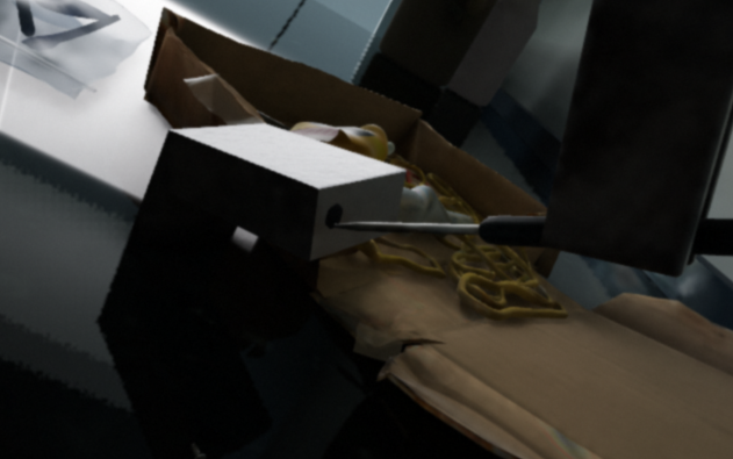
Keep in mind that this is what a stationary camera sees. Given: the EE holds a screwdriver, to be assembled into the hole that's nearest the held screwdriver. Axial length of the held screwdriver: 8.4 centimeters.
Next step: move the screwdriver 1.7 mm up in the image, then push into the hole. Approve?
No. Swing the screwdriver's tail end 17.1° down in the image and 4.4° farther from the camera, pivoting on its leading end. Then make that move, and slide it straight in.
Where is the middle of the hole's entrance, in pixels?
(334, 216)
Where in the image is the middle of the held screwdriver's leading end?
(334, 225)
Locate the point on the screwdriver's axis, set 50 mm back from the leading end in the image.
(595, 233)
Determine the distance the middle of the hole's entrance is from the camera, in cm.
11.3 cm
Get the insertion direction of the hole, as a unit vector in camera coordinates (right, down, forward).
[-0.76, -0.35, 0.54]
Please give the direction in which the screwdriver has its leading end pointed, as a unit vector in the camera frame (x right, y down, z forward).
[-0.81, -0.05, 0.59]
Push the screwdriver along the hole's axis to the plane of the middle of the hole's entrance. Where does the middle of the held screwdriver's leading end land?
(331, 224)
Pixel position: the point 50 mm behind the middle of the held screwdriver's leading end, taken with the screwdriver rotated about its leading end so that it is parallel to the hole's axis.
(575, 329)
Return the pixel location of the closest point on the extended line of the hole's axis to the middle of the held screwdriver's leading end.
(337, 217)
